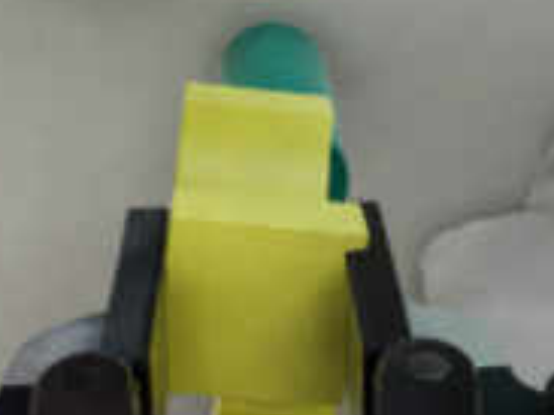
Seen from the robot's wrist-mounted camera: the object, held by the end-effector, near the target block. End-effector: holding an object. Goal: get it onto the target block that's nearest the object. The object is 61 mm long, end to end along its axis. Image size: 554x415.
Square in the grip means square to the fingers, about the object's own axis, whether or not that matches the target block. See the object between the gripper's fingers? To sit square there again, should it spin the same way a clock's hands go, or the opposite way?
It should spin the opposite way to a clock's hands, by 8°.

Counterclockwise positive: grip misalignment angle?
-8°

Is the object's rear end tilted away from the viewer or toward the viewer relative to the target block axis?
toward

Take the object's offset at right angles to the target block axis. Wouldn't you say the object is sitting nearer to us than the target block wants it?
Yes

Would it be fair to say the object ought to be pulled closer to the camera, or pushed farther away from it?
pushed
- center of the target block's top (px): [282, 185]
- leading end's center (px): [249, 156]
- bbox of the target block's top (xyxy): [215, 124, 349, 243]
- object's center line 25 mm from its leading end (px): [253, 209]
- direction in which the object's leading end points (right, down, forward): [-0.04, -0.22, 0.97]
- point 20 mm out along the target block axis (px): [286, 237]
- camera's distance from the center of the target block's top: 22.4 cm
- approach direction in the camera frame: [-0.03, -0.31, 0.95]
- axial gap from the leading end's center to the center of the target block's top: 2.0 mm
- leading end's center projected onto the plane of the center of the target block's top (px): [249, 151]
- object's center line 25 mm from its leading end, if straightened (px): [251, 221]
